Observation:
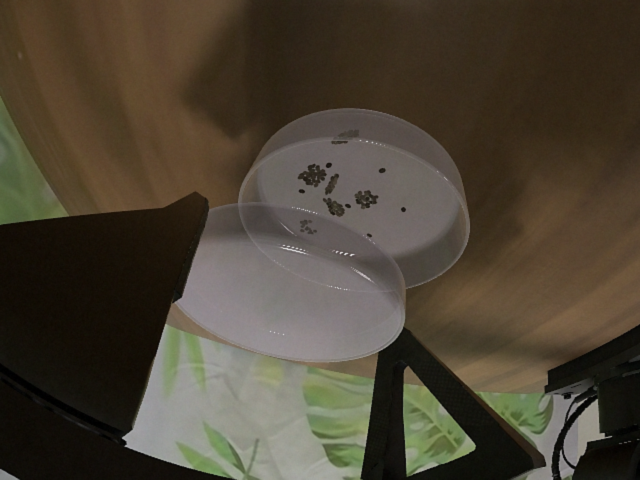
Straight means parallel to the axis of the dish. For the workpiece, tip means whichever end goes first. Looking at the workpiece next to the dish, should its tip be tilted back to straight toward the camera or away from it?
Its tip should be tilted back toward the camera.

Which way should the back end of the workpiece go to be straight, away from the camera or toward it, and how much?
Away from the camera, 5 degrees.

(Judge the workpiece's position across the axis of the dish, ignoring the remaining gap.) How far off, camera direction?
18 mm too far from the camera.

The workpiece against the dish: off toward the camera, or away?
away

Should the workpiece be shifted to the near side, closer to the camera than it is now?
Yes

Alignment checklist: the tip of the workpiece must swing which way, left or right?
right

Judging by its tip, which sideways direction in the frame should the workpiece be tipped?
Right

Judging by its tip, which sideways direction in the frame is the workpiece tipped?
Left

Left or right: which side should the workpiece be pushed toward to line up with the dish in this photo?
right

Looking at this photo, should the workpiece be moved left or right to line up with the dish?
It should be moved right.

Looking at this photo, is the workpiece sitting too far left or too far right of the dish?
It's sitting too far left.
